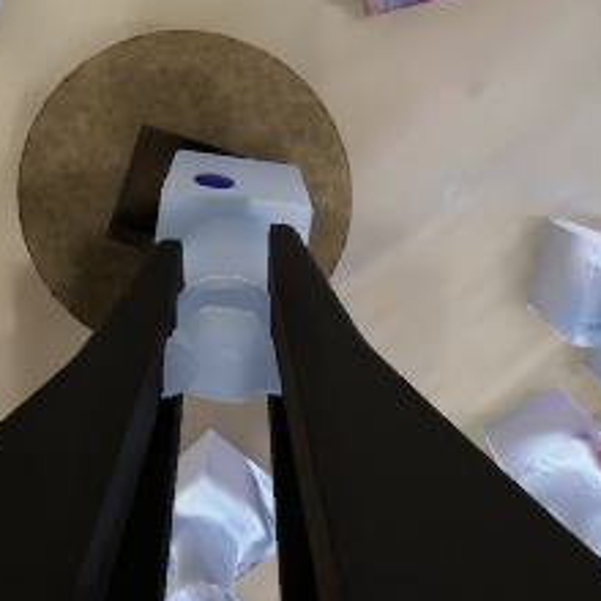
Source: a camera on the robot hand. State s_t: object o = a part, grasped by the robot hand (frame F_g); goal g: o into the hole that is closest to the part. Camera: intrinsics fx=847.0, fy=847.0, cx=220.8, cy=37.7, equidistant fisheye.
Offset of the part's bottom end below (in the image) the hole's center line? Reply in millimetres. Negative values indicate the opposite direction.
3
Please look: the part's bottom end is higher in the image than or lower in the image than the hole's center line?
Lower
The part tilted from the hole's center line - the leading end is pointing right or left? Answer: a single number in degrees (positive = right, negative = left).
0
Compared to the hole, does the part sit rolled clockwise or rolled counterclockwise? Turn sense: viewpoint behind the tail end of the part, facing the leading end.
Counterclockwise
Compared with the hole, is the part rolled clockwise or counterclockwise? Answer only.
Counterclockwise
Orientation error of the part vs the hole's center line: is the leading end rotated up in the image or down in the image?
Up
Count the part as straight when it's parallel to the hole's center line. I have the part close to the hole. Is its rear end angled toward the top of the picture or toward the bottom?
Bottom
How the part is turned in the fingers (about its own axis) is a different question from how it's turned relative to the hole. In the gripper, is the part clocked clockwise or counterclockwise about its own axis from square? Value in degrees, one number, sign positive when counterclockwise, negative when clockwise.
-8
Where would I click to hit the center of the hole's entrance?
x=182, y=200
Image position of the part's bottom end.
x=229, y=215
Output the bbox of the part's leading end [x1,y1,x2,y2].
[161, 148, 299, 280]
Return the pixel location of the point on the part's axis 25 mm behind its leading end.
x=228, y=253
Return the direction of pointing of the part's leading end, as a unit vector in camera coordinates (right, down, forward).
[0.02, -0.05, 1.00]
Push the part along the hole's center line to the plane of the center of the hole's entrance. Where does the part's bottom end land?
x=229, y=214
